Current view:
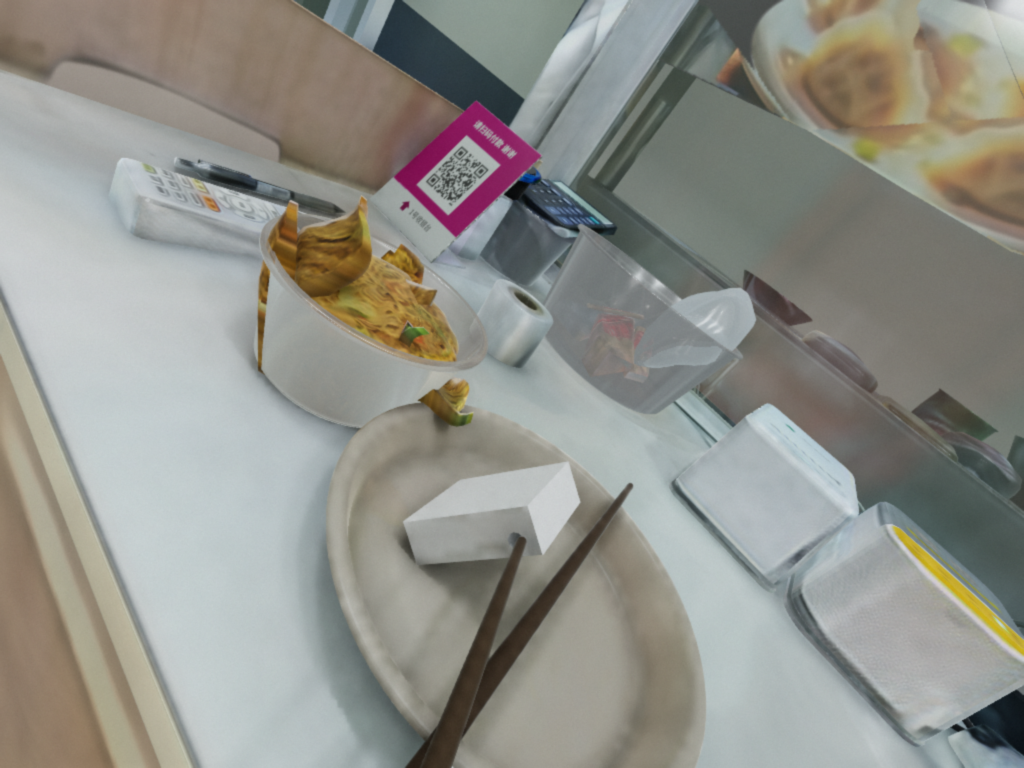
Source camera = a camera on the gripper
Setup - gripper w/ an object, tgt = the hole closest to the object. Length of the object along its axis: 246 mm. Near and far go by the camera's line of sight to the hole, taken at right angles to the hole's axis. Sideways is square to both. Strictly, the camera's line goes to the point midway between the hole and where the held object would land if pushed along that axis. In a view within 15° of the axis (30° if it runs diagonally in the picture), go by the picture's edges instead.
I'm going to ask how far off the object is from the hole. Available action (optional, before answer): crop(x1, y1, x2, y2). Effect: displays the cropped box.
crop(460, 500, 560, 600)
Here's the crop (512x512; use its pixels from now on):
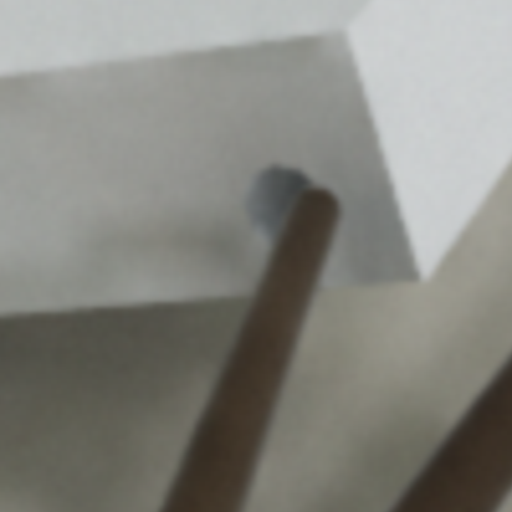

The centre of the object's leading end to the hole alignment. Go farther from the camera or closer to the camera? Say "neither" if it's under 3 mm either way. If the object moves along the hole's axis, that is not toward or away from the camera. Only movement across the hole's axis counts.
farther

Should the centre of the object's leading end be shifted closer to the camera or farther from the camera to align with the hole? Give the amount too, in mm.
3.8 mm farther

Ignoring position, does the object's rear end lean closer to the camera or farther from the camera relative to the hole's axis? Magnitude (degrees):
7 deg closer

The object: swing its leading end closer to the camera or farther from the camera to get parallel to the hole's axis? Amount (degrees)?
7 deg closer

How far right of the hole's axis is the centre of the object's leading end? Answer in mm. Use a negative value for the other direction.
1.5

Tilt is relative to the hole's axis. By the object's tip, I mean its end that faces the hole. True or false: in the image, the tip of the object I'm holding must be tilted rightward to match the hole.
True

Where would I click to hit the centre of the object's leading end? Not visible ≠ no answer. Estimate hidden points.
[320, 201]

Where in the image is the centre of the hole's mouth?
[286, 208]

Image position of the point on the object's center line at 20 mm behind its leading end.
[263, 350]

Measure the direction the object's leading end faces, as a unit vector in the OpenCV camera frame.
[0.21, -0.20, 0.96]

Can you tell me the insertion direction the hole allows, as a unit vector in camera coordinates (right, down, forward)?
[0.41, -0.19, 0.89]

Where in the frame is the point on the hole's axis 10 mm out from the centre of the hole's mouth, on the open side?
[230, 274]

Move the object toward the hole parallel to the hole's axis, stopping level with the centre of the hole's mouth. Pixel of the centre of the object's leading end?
[328, 190]

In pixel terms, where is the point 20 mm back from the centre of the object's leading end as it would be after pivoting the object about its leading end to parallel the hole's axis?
[205, 340]
